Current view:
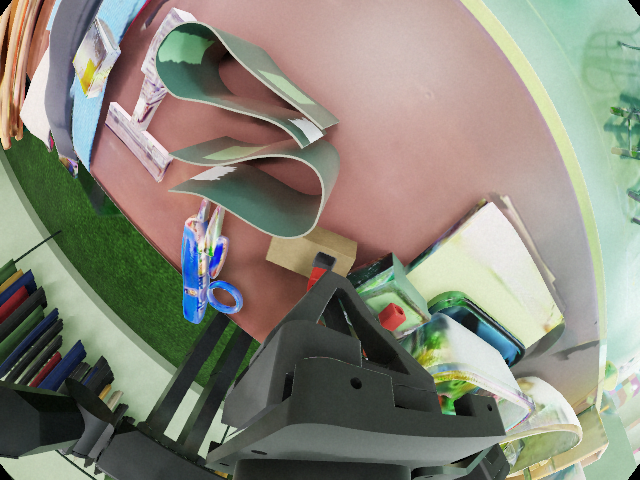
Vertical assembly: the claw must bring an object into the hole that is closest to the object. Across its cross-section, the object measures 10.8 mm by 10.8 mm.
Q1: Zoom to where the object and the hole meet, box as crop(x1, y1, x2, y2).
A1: crop(270, 220, 370, 320)
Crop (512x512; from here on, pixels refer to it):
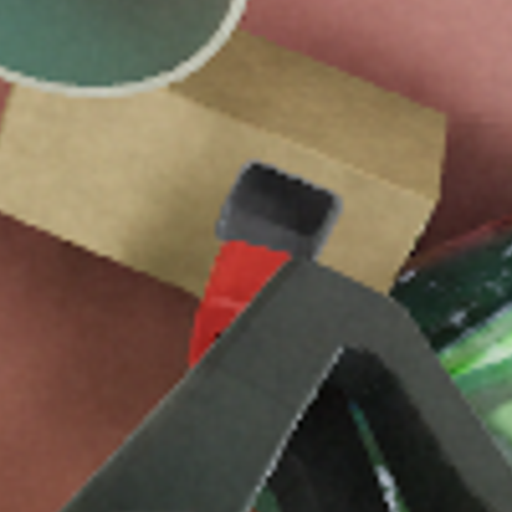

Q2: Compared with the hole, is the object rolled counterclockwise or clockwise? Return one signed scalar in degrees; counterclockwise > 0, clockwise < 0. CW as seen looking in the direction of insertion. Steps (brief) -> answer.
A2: Across its leading end, its midline runs from (214, 272) to (308, 297)
Matched to the hole, that would run from (216, 266) to (306, 303)
So it's rolled about 10° counterclockwise
Answer: 10

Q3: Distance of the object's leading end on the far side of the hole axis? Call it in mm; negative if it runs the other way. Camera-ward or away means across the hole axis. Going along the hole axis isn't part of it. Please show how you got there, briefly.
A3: Leading end at (261, 284), hole at (277, 218)
Gap along the axis ≈ 8.0 mm
Pushed straight in, it lands at (273, 245)
Its miss has a component of 27.7 px farther from the camera
Scale that way ≈ 7.14 px/mm
Offset = 27.7 / 7.14 = 3.9 mm
Answer: 3.9

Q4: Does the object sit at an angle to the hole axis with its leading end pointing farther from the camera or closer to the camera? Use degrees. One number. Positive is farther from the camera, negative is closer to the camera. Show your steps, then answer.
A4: If it were straight, the object would be seen about 37° from end-on
It's seen about 36° from end-on
Its tail end leans 37 - 36 = 1° closer to the camera, so its leading end points farther from the camera
Answer: 1

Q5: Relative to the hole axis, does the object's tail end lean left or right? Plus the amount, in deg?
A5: 0°

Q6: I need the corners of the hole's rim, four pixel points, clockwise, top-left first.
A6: (248, 159), (343, 199), (305, 273), (215, 236)

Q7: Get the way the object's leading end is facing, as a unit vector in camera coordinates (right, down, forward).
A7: [0.17, -0.45, 0.88]

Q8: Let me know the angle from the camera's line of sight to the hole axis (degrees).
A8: 34°
